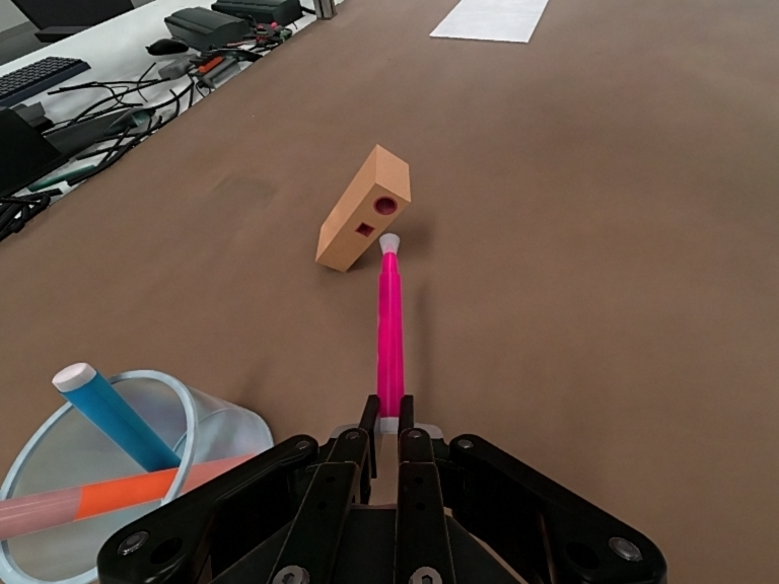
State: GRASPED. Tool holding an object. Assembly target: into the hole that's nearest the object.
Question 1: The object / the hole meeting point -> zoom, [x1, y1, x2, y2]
[330, 180, 470, 320]
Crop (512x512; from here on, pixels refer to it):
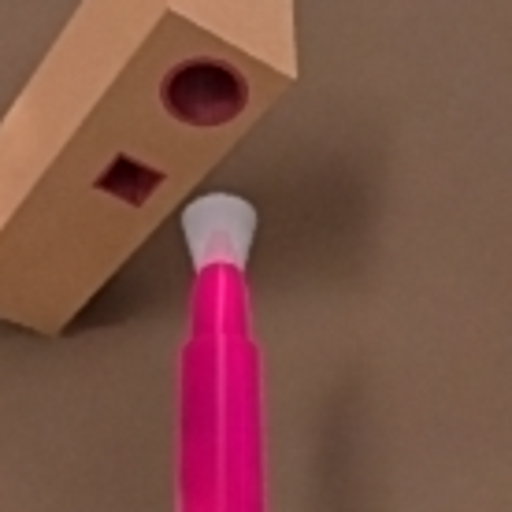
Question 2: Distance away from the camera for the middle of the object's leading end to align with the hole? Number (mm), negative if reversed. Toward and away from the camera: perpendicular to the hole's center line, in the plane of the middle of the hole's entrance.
-2
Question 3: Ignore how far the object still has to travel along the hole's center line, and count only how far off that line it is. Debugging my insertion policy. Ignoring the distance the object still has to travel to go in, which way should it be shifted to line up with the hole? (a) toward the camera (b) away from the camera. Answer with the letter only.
a
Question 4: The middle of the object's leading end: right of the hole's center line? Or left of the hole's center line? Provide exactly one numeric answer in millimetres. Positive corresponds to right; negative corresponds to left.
+3
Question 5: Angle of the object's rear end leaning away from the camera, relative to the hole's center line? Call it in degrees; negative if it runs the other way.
+1
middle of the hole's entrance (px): (204, 93)
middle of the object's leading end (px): (219, 213)
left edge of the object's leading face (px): (184, 212)
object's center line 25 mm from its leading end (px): (220, 312)
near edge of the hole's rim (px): (204, 63)
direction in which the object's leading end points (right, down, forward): [0.00, -0.85, 0.52]
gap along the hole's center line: 34 mm
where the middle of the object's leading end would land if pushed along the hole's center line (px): (219, 98)
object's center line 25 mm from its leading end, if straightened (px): (219, 311)
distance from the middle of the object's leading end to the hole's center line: 4 mm
